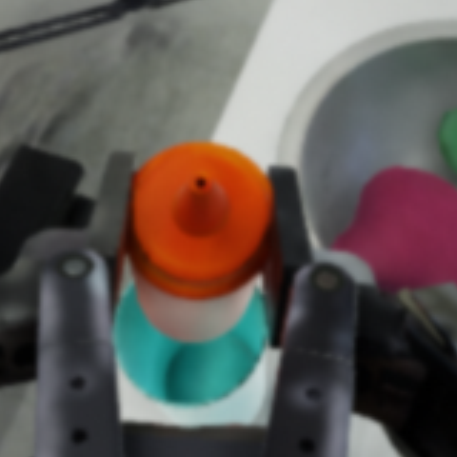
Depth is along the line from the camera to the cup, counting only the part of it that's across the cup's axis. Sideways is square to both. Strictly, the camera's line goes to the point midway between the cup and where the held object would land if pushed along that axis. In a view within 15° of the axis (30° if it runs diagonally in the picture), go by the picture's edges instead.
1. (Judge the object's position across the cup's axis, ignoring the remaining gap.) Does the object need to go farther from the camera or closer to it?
Closer to the camera, by 9 mm.

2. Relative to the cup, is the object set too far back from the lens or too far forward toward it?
Too far back from the lens, 9 mm.

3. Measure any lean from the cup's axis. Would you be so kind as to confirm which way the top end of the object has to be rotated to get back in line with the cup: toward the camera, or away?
Away

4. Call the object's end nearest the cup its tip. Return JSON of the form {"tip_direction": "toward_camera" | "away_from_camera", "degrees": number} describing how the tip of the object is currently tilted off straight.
{"tip_direction": "away_from_camera", "degrees": 14}

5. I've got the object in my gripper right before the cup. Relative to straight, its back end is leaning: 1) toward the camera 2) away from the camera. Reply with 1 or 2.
1

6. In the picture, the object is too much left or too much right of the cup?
Too much right

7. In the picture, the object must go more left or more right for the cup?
More left

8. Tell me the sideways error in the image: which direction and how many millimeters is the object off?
Right, 5 mm

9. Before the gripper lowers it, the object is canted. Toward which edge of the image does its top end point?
Right

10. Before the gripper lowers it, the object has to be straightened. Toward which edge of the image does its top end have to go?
Left

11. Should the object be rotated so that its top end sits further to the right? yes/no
no
